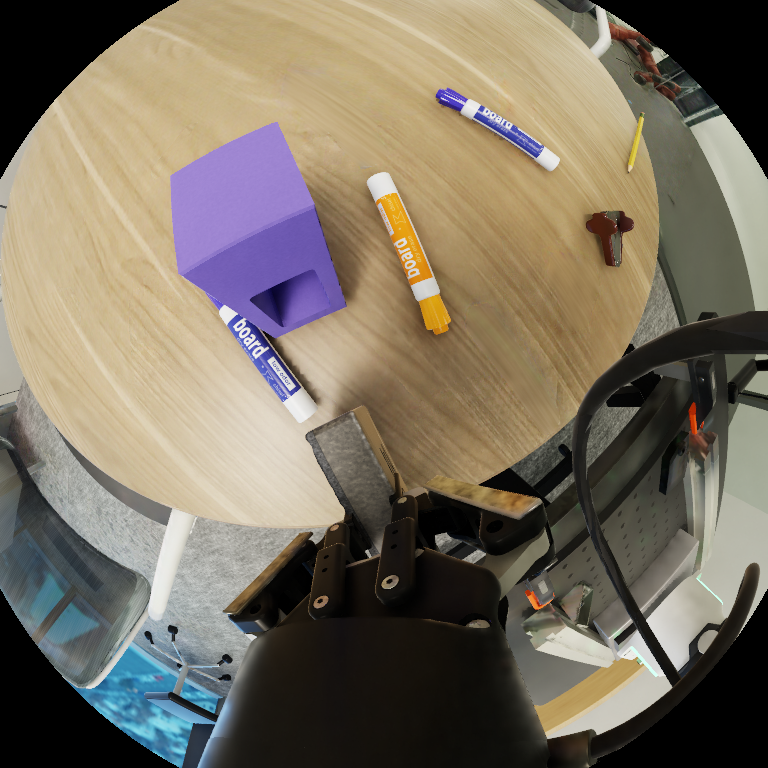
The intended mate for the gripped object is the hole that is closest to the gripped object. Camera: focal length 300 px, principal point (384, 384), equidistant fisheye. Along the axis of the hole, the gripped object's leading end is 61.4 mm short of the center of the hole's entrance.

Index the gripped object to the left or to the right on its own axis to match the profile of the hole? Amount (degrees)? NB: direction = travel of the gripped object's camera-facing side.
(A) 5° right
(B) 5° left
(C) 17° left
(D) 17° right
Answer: A
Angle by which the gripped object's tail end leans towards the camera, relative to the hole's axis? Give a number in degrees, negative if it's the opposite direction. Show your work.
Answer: If it were straight, the gripped object would be seen about 89° from end-on
It's seen about 90° from end-on
Its tail end leans 90 - 89 = 1° further from the camera, so its leading end points nearer to the camera
Answer: -1
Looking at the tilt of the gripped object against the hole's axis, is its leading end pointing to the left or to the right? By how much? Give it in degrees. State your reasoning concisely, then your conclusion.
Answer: Leading end at (337, 417)
50 mm back along its center line: (374, 490)
If it were straight, that would be at (370, 492)
The difference has a component of 4.9 px to the right
At about 1.65 px/mm, that's 4.9 / 1.65 = 3.0 mm
Its tail end leans asin(3.0 / 50) = 3° that way, so its leading end points to the left
Answer: left, 3°
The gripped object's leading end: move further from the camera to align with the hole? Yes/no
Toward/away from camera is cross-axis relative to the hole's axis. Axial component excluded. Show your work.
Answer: Leading end at (337, 417), hole at (295, 302)
Gap along the axis ≈ 61.4 mm
Pushed straight in, it lands at (300, 325)
Its miss has a component of 22.3 px further from the camera
Scale that way ≈ 0.64 px/mm
Offset = 22.3 / 0.64 = 34.8 mm
Answer: no
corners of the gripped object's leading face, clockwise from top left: (303, 434), (325, 422), (364, 403), (352, 409)
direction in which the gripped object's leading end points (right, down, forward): [-0.44, -0.90, 0.03]
